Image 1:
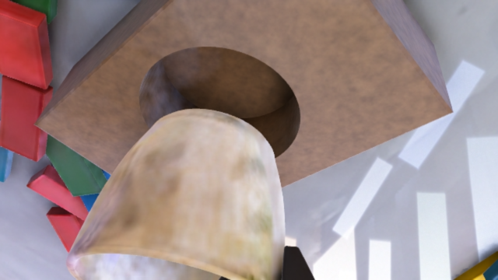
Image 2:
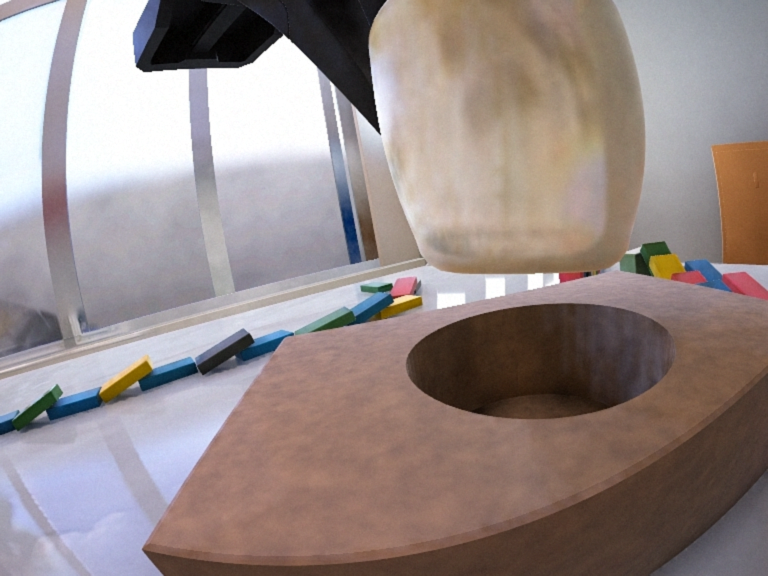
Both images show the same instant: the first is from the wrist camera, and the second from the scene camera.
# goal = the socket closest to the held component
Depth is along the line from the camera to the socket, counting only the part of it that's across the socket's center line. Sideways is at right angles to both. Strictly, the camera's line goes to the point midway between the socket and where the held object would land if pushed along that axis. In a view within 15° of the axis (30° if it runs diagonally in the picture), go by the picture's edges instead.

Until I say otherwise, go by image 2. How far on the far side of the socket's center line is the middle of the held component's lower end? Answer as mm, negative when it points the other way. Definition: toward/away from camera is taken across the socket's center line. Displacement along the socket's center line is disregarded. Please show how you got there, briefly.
Image 2: leading end at (524, 270), socket at (540, 341)
Image 1: leading end at (214, 142), socket at (218, 115)
Let g be the gap along the axis, d the offset away from image 2's camera, and s the offset to the right in image 2
s ≈ -2.2 mm
In image 2 it looks 13.8 mm out along the axis: 0.93 g + 0.37 d + 0.01 s = 13.8
In image 1 it looks 0.8 mm across the axis (right is positive): 0.47 d - 0.88 s = 0.8
Solving: g = 15.8 mm, d = -2.4 mm
Answer: -2.4
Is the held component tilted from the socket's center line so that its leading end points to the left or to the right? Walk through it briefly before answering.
Leading end at (524, 270)
50 mm back along its center line: (498, 47)
If it were straight, that would be at (475, 35)
The difference has a component of 19.2 px to the right
At about 4.51 px/mm, that's 19.2 / 4.51 = 4.3 mm
Its rear end leans asin(4.3 / 50) = 5° that way, so its leading end points to the left
Answer: Left
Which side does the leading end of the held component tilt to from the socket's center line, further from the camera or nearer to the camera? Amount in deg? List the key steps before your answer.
Leading end at (524, 270)
50 mm back along its center line: (498, 47)
If it were straight, that would be at (475, 35)
The difference has a component of 13.9 px further from the camera
At about 2.12 px/mm, that's 13.9 / 2.12 = 6.6 mm
Its rear end leans asin(6.6 / 50) = 8° that way, so its leading end points nearer to the camera
Answer: Nearer, 8°
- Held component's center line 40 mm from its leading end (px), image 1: (182, 257)
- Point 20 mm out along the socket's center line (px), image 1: (208, 156)
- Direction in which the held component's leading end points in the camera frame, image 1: [0.18, -0.80, 0.57]
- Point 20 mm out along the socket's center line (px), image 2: (532, 246)
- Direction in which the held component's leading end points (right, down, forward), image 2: [0.04, 1.00, 0.08]
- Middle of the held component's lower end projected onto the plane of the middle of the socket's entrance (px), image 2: (530, 345)
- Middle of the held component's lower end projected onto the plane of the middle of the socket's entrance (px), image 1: (222, 110)
